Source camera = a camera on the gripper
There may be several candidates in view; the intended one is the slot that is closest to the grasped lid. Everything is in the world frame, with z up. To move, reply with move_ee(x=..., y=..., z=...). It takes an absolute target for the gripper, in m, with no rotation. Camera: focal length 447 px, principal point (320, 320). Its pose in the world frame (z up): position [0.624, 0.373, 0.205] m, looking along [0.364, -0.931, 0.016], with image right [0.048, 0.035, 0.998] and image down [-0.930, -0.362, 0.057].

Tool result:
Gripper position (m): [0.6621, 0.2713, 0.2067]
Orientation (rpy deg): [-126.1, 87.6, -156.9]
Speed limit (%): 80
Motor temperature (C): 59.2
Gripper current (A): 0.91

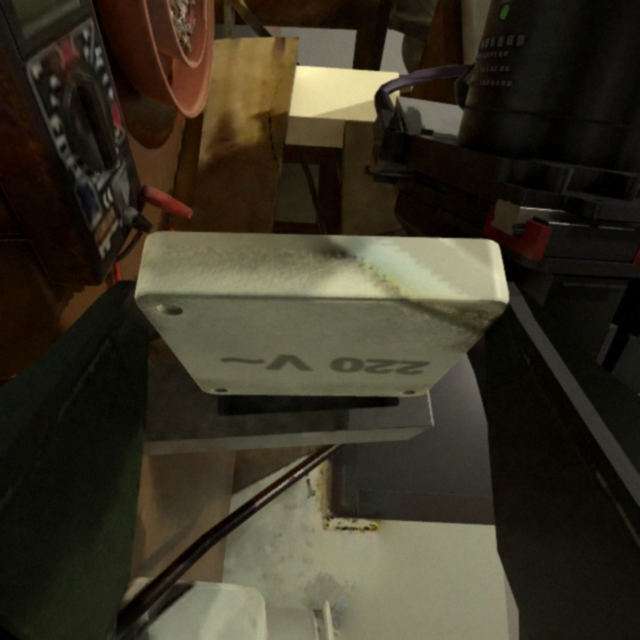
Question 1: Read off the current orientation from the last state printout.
[-126.1, 87.6, -156.9]

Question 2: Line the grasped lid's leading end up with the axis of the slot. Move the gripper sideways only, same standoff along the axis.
move_ee(x=0.6653, y=0.2713, z=0.2046)
